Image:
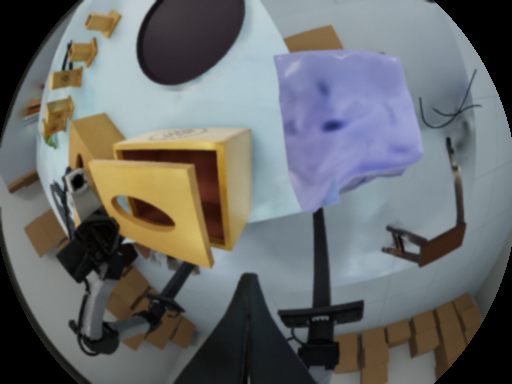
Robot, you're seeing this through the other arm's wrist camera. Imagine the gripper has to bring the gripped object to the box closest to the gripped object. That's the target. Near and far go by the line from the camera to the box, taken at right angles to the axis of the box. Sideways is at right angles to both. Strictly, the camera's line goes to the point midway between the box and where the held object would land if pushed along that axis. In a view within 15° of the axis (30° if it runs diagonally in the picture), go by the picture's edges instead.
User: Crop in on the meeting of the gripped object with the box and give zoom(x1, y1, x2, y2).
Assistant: zoom(30, 70, 300, 340)
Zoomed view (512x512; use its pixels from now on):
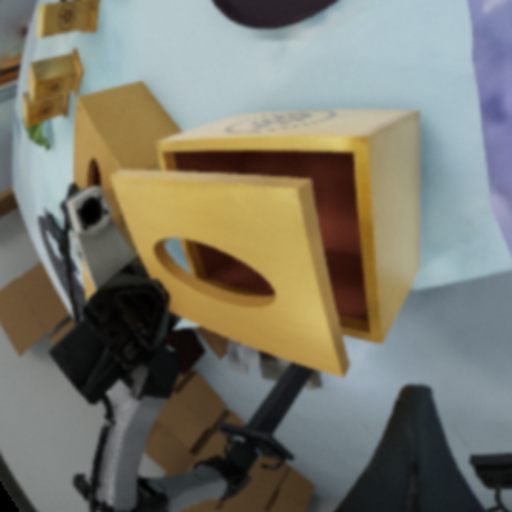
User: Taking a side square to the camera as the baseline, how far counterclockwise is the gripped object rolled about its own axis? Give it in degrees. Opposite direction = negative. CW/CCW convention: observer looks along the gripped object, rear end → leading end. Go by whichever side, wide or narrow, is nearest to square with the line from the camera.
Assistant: -35
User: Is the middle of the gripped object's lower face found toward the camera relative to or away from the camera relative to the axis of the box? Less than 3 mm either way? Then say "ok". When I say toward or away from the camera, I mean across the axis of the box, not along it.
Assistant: ok
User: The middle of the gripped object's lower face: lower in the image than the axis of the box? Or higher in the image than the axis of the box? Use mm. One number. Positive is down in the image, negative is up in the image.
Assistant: 0
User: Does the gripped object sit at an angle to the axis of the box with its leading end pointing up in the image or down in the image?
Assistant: up
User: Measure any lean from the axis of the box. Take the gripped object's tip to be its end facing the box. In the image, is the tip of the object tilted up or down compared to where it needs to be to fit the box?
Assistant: up
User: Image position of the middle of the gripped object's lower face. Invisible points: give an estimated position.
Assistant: (215, 263)
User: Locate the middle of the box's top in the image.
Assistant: (249, 237)
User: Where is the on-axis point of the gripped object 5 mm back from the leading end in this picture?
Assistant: (209, 268)
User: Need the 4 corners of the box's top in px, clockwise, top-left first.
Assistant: (154, 141), (368, 136), (382, 345), (196, 290)
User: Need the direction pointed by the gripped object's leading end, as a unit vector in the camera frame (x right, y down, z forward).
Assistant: [0.23, -0.50, 0.83]
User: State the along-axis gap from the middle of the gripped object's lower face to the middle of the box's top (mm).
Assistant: 30 mm
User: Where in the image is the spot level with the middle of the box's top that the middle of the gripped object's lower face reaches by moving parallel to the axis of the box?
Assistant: (249, 237)
